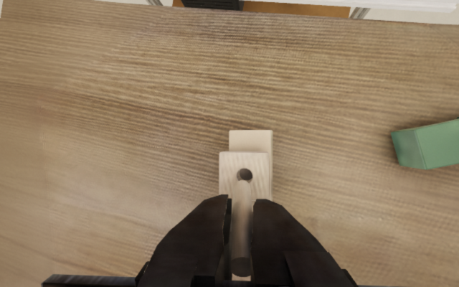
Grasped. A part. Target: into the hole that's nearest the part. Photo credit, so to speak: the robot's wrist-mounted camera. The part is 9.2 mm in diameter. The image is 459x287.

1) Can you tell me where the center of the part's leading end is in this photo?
(242, 187)

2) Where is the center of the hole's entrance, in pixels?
(244, 176)

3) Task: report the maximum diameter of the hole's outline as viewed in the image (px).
16

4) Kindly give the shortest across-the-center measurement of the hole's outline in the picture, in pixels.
16

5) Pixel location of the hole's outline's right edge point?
(252, 176)

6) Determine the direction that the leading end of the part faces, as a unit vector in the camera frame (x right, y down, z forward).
[0.06, -0.35, 0.94]

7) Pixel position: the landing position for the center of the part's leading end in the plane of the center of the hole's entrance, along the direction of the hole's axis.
(243, 183)

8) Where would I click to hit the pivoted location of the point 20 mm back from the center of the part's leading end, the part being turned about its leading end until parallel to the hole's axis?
(237, 196)

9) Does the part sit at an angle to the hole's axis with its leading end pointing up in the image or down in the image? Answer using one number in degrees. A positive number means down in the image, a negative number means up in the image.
-21

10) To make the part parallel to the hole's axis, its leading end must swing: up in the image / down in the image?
down

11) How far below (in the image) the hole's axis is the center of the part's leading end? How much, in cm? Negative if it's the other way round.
0.44

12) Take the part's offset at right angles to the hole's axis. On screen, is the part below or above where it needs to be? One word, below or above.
below

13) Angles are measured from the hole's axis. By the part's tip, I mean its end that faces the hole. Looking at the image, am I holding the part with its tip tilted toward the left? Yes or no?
Yes

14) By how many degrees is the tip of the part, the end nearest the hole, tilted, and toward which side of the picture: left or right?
6° to the left
